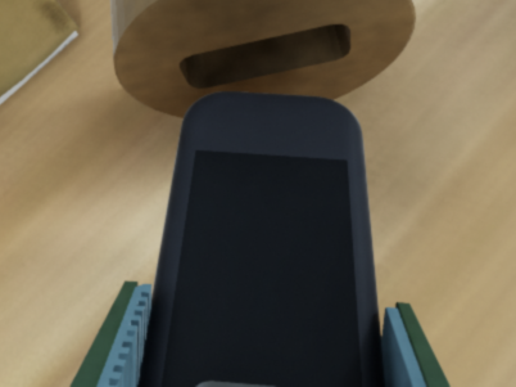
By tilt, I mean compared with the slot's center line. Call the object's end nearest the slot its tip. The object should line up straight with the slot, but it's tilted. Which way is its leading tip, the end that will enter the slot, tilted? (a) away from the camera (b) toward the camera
a

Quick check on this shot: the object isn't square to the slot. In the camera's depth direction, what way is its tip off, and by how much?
Away from the camera, 17°

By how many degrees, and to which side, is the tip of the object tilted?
10° to the right

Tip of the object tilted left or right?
Right

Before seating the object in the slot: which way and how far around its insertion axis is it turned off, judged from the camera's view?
clockwise 11°

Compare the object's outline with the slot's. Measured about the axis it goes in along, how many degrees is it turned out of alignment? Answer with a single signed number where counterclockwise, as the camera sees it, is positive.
-11 degrees

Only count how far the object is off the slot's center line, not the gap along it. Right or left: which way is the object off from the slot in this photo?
It's off to the left.

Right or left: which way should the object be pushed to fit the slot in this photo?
It should be pushed to the right.

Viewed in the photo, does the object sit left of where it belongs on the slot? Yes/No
Yes
